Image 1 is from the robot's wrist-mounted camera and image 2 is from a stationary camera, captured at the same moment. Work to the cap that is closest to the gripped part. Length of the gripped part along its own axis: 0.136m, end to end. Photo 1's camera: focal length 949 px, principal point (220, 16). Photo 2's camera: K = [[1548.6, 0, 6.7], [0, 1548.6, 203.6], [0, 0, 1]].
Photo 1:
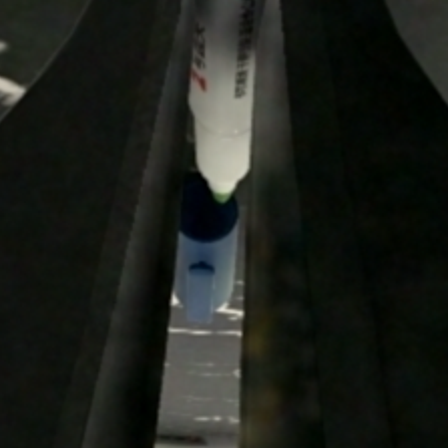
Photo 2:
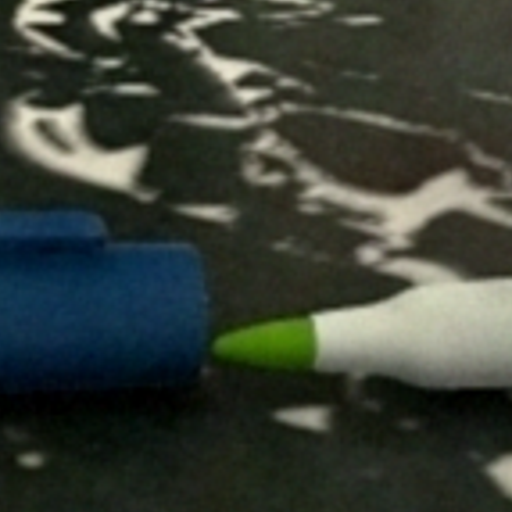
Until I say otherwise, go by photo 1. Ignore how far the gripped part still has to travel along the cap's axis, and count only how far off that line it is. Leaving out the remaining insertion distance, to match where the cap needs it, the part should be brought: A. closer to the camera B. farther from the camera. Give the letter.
A
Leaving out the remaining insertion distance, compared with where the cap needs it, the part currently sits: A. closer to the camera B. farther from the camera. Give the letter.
B
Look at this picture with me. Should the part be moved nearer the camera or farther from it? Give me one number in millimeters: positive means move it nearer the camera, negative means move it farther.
+1.8 mm
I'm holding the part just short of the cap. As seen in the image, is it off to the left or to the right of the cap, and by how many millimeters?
To the right, 2.4 mm
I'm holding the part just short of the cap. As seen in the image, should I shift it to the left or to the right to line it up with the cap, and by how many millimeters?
To the left, 2.4 mm
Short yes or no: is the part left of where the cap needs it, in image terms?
No
